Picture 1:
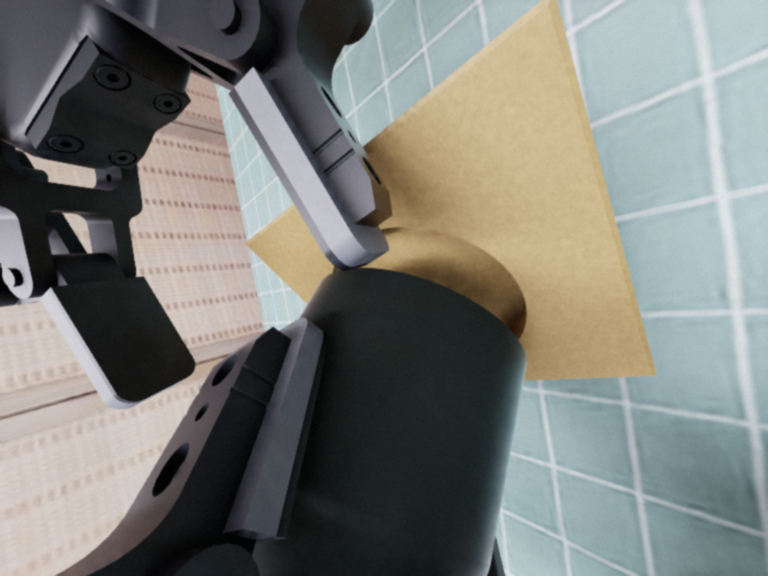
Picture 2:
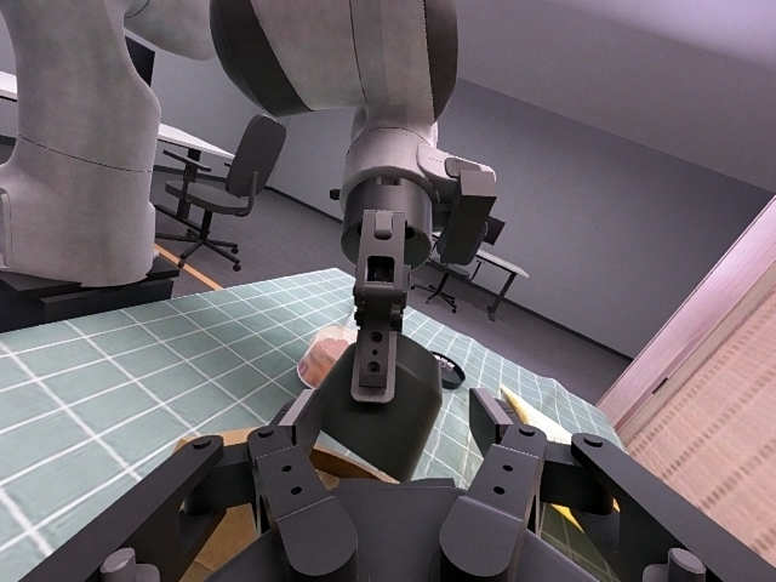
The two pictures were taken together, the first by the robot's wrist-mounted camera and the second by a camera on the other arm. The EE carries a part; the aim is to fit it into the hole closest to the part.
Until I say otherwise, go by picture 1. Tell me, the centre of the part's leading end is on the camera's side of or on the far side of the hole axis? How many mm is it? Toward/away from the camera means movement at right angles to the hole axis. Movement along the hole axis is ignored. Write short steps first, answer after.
Picture 1: leading end at [409, 340], hole at [418, 311]
Picture 2: leading end at [352, 446], hole at [342, 474]
Let g be the gap along the axis, d the offset away from picture 1's camera, and s the offset to the right in picture 1
s ≈ 0.0 mm
In picture 1 it looks 11.1 mm out along the axis: 0.76 g + 0.65 d = 11.1
In picture 2 it looks -0.6 mm across the axis (right is positive): 0.74 d - 0.67 s = -0.6
Solving: g = 15.3 mm, d = -0.8 mm
Answer: camera's side, 0.8 mm
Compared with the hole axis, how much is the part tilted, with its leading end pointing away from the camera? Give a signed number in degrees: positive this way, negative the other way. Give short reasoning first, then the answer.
If it were straight, the part would be seen about 56° from end-on
It's seen about 66° from end-on
Its rear end leans 66 - 56 = 10° away from the camera, so its leading end points towards the camera
Answer: -10
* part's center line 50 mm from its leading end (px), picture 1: [348, 499]
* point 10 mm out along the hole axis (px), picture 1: [412, 330]
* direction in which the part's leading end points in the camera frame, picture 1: [0.38, -0.76, 0.53]
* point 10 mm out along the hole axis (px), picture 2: [349, 456]
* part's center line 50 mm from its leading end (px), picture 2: [394, 373]
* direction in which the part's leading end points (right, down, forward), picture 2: [-0.51, 0.76, -0.39]
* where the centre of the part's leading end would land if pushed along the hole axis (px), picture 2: [341, 473]
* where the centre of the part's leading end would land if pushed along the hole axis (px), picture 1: [419, 310]
